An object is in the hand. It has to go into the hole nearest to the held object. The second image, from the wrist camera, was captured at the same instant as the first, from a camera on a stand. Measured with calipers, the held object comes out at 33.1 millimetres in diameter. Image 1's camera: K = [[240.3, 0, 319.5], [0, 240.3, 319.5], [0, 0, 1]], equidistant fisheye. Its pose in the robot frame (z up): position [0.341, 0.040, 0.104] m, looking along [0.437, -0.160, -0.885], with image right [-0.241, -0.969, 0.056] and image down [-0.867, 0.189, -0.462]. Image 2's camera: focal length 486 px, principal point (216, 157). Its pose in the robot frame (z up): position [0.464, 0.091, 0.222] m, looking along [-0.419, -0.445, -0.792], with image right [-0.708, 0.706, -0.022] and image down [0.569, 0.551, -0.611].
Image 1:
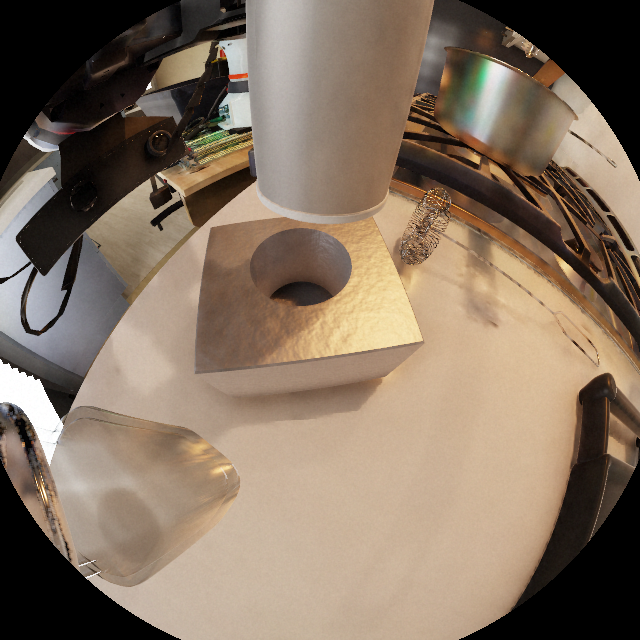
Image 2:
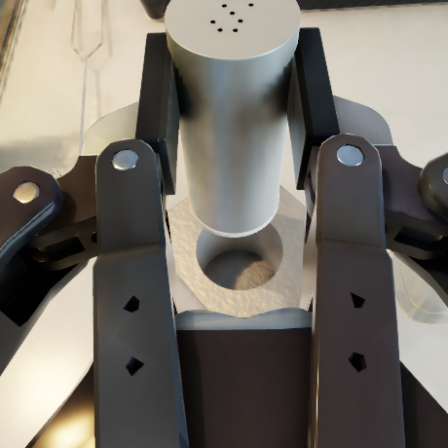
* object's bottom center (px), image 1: (322, 185)
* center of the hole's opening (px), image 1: (300, 261)
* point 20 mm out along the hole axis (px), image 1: (300, 215)
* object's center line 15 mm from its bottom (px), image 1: (326, 130)
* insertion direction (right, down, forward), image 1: [-0.06, 0.46, 0.89]
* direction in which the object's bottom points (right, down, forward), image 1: [-0.05, 0.47, 0.88]
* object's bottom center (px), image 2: (233, 197)
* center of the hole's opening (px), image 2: (239, 248)
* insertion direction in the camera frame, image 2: [0.02, 0.61, 0.79]
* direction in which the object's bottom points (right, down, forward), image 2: [0.03, 0.60, 0.80]
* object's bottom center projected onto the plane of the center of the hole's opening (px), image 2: (233, 237)
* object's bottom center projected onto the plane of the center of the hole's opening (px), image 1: (316, 263)

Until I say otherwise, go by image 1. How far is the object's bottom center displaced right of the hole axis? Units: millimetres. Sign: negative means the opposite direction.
5.5

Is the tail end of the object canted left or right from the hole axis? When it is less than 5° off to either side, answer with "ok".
ok

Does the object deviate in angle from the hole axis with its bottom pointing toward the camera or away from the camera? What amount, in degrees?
toward, 1°

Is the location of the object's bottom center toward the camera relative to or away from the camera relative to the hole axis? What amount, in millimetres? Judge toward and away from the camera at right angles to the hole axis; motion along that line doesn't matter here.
toward, 0.5 mm

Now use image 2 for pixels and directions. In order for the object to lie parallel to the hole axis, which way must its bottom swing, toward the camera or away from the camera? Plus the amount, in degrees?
0°
